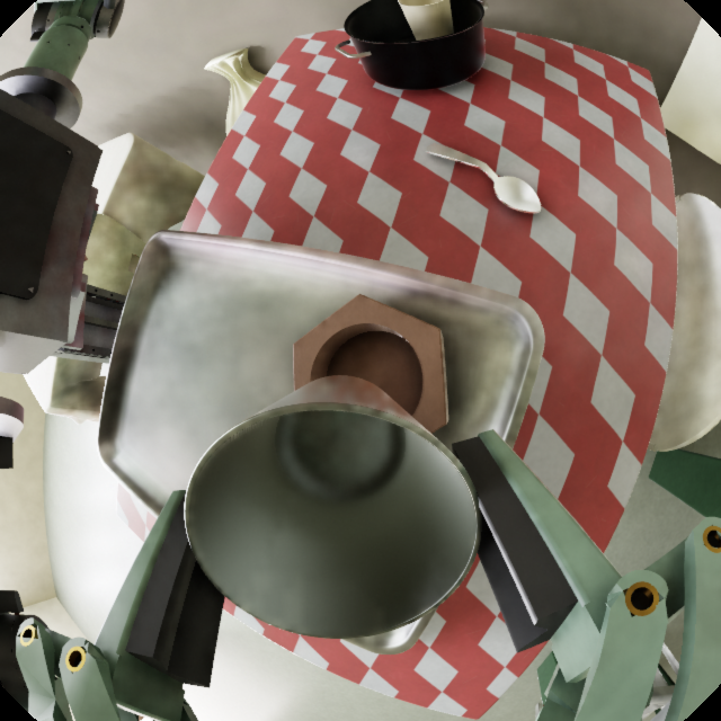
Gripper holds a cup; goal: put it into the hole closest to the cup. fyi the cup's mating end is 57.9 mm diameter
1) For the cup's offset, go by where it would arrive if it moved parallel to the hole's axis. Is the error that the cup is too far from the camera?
Yes

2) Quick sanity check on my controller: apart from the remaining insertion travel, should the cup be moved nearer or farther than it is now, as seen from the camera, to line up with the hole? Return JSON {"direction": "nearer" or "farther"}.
{"direction": "nearer"}

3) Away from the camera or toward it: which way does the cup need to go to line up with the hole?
toward

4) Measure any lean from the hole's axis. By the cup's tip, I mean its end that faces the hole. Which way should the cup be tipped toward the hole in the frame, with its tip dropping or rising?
dropping

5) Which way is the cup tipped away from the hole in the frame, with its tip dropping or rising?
rising

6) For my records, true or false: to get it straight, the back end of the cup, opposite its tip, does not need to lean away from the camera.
False

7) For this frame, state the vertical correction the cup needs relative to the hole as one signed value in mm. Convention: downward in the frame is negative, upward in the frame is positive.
+24.8 mm

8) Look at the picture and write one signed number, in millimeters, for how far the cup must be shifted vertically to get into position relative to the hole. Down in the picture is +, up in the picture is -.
-24.8 mm

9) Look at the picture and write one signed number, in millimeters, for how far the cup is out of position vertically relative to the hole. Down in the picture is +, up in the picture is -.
+24.8 mm
